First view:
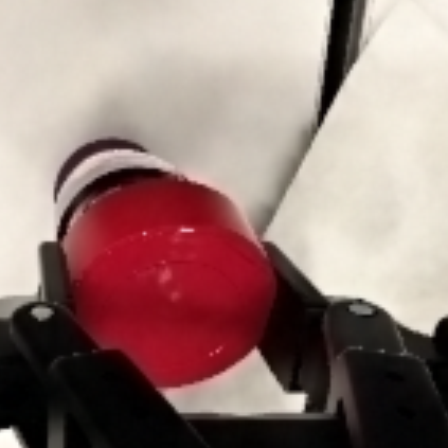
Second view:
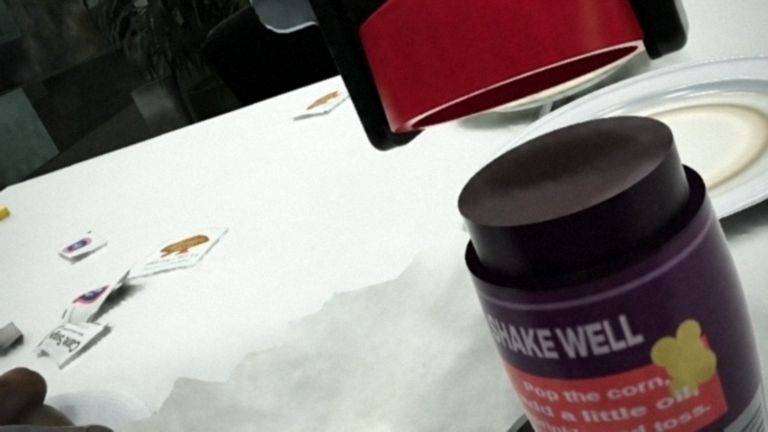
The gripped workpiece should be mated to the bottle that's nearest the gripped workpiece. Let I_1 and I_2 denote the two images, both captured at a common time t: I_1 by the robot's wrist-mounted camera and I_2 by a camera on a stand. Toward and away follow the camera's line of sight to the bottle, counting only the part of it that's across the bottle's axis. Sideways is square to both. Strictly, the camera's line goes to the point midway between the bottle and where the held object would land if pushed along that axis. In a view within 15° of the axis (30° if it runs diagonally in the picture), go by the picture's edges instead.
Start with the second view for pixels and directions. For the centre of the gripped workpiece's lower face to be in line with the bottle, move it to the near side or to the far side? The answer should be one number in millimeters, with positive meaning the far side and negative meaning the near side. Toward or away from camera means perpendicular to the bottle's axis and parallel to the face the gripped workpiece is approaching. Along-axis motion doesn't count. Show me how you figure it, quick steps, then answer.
The second view: leading end at [522, 89], bottle at [560, 167]
The first view: leading end at [154, 264], bottle at [140, 256]
Let g be the gap along the axis, d the offset away from the second view's camera, and s the offset to the right in the second view
s ≈ -1.7 mm
In the second view it looks 15.7 mm out along the axis: 0.93 g + 0.38 d = 15.7
In the first view it looks 3.2 mm out along the axis: 0.28 g + 0.93 d - 0.22 s = 3.2
Solving: g = 17.8 mm, d = -2.3 mm
Answer: 2.3

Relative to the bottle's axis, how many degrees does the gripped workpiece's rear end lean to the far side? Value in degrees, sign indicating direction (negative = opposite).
21
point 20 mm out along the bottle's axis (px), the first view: [150, 277]
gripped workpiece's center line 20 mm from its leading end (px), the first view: [169, 316]
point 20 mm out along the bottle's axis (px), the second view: [525, 71]
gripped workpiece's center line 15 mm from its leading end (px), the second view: [495, 10]
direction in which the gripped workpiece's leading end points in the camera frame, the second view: [0.32, 0.95, 0.00]
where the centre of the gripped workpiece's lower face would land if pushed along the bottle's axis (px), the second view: [553, 175]
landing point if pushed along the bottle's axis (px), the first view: [144, 247]

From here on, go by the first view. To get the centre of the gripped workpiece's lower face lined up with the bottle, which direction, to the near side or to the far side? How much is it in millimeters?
far side, 1.9 mm

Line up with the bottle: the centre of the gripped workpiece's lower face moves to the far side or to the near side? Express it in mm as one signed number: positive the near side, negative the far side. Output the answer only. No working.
-1.9
